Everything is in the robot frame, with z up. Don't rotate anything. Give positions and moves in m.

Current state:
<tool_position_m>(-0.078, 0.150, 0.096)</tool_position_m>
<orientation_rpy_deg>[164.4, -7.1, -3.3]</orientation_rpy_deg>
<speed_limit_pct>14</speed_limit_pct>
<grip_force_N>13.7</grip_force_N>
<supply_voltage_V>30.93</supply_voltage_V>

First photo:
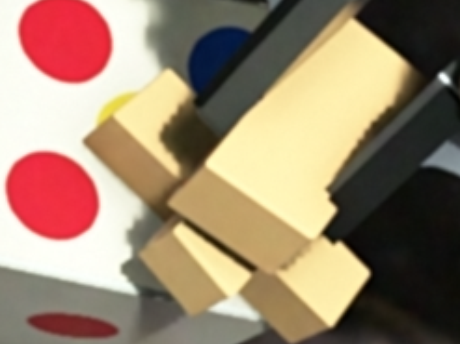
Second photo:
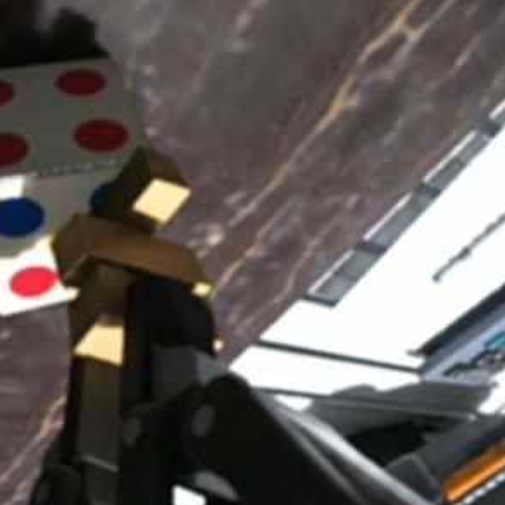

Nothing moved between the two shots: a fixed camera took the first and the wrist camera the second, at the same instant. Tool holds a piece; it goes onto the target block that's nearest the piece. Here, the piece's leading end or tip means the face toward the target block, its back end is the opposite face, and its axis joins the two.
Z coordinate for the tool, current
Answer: 0.096 m
